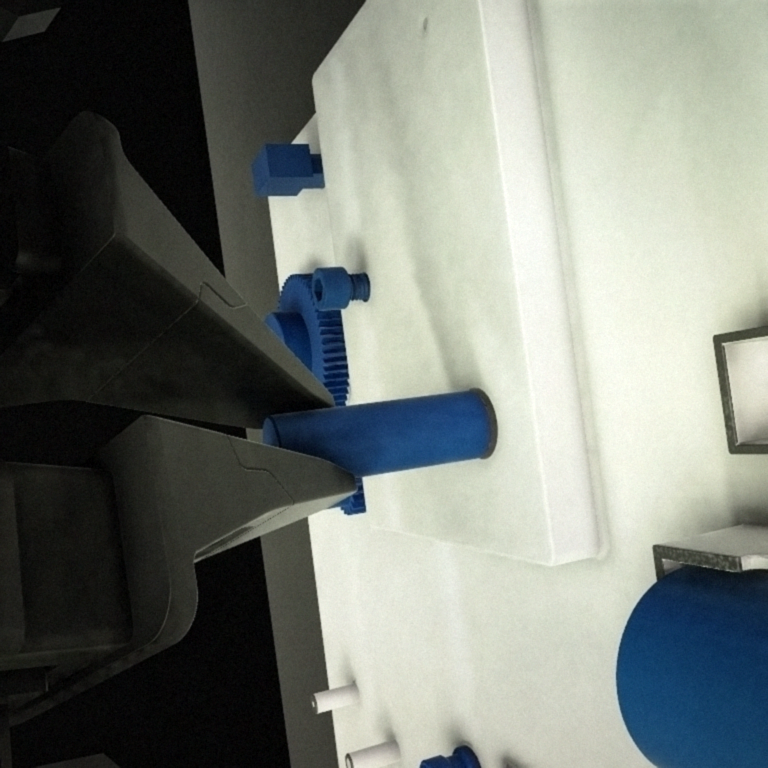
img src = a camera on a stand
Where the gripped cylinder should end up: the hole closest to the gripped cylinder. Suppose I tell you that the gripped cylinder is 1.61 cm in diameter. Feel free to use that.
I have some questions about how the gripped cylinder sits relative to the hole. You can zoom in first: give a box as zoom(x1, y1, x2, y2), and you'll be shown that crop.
zoom(280, 280, 650, 650)
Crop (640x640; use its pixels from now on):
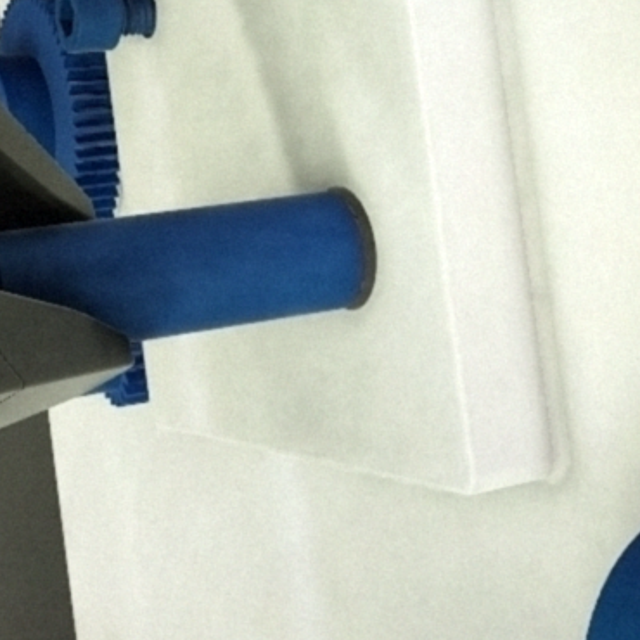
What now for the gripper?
It's lined up and straight, so push it straight in.
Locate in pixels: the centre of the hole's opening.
x=342, y=248
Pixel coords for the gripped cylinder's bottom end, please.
x=338, y=249
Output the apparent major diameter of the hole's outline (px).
123
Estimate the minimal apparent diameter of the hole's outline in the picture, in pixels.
60
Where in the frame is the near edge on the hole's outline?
x=374, y=243
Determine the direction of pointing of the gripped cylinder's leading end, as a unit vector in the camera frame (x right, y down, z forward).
[0.93, -0.11, 0.36]
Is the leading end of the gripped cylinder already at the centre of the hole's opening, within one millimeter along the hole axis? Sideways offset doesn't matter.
Yes
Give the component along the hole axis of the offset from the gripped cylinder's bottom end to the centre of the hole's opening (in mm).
0.7
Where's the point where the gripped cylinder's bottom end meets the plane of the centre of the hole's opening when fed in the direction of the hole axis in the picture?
x=342, y=248
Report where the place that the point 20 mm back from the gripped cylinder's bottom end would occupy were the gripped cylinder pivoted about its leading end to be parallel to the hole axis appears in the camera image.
x=204, y=268
